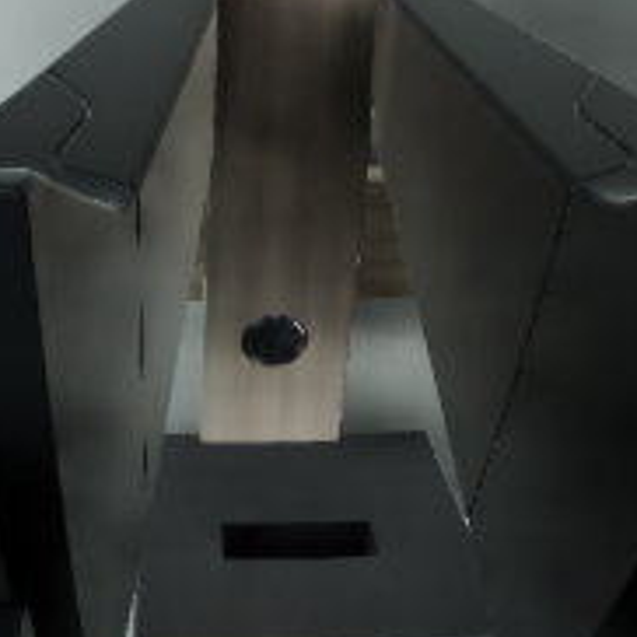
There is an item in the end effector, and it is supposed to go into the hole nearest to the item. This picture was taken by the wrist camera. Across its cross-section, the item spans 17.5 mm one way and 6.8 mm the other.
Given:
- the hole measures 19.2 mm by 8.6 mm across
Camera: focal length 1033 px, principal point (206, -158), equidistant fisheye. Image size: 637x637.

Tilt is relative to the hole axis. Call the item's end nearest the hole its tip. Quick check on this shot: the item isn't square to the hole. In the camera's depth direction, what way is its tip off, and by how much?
Away from the camera, 13°
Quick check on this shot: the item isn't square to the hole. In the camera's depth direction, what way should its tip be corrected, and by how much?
Toward the camera, 13°
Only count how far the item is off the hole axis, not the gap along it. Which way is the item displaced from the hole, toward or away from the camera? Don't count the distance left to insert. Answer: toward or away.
away
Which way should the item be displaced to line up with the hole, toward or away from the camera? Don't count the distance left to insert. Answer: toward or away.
toward
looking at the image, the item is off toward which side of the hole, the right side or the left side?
the left side
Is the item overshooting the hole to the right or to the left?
left
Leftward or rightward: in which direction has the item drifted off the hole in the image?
Leftward
